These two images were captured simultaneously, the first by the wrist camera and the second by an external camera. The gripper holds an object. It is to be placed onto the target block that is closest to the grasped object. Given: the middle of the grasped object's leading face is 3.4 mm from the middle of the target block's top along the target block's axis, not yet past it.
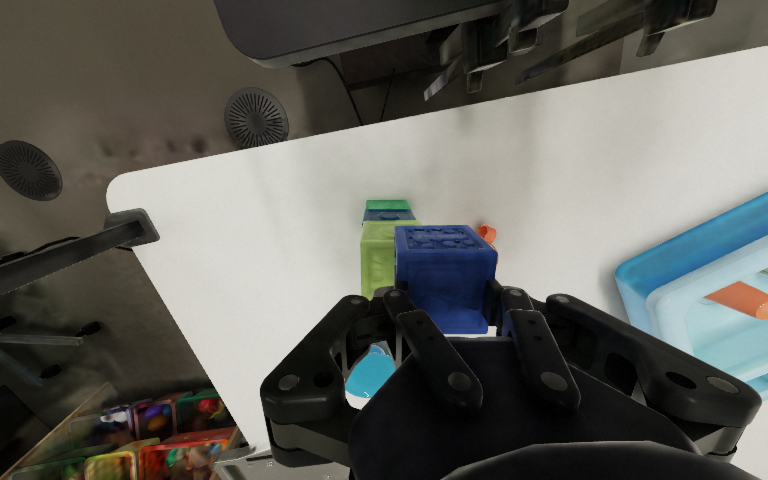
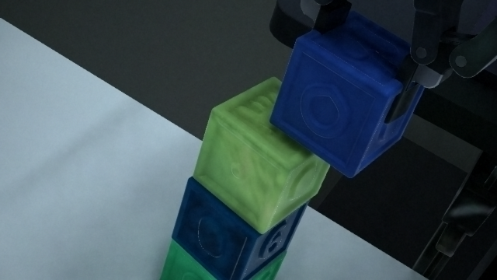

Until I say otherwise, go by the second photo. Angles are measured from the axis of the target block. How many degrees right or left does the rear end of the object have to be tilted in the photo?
2° right.
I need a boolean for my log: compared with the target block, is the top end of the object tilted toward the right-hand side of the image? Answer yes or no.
no
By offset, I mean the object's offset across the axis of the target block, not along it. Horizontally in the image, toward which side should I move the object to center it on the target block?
The left.
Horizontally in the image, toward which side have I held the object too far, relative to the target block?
The right.
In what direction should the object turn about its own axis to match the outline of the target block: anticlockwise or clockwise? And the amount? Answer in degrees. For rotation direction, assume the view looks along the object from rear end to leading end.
1° clockwise
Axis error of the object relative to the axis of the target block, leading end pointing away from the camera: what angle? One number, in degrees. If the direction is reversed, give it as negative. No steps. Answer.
-2
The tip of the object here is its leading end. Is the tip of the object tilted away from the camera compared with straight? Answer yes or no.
no
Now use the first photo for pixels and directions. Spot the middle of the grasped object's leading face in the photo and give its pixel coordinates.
(430, 258)
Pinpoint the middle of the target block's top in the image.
(395, 272)
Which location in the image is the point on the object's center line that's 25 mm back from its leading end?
(435, 273)
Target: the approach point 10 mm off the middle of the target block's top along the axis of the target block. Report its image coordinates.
(396, 278)
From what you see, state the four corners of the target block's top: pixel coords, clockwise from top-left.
(359, 241), (431, 240), (427, 300), (361, 301)
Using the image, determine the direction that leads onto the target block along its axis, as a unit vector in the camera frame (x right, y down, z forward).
[-0.03, -0.36, 0.93]
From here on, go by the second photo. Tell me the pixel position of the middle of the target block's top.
(281, 117)
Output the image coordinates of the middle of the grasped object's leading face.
(335, 131)
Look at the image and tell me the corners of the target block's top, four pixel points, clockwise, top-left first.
(212, 107), (273, 73), (347, 128), (290, 168)
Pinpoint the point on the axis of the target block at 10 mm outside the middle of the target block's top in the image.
(286, 103)
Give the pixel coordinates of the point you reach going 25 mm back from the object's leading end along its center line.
(350, 94)
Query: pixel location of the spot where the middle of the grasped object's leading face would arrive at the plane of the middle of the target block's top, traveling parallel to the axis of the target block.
(333, 136)
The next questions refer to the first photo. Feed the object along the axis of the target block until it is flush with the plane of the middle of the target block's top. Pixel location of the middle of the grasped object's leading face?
(429, 256)
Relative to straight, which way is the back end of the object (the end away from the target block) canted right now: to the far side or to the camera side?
Camera side
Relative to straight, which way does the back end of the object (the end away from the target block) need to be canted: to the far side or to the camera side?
Far side
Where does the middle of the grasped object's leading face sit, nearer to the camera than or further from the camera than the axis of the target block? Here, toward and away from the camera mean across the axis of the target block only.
Nearer
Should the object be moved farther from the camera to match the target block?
Yes
